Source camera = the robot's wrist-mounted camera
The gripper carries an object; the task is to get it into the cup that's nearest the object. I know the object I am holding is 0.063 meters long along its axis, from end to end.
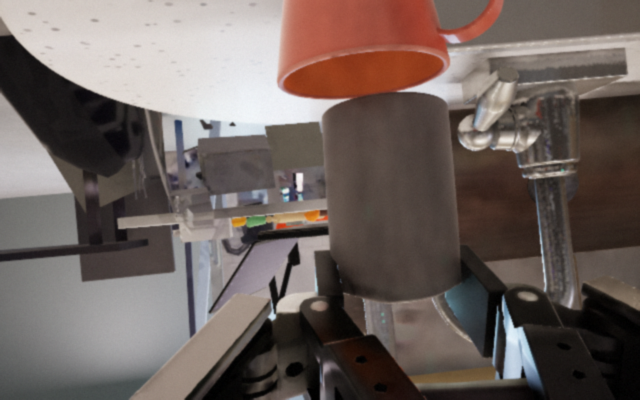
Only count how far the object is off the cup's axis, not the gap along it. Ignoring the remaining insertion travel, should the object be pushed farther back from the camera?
No.
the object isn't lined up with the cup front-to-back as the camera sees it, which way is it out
back, away from the camera
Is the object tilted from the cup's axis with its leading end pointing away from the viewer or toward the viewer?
away
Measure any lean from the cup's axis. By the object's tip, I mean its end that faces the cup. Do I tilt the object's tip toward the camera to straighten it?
Yes.
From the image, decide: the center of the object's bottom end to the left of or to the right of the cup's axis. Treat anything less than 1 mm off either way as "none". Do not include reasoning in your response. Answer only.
right
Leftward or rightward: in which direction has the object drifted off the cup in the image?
Rightward
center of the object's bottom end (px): (383, 112)
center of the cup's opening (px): (362, 78)
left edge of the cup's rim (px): (284, 88)
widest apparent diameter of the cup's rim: 160 px
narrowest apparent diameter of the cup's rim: 43 px
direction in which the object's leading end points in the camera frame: [-0.06, -0.99, 0.13]
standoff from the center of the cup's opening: 12.0 mm
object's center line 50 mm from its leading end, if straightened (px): (397, 257)
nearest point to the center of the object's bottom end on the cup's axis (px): (365, 113)
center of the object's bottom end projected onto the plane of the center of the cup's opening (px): (380, 78)
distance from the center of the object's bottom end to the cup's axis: 6.8 mm
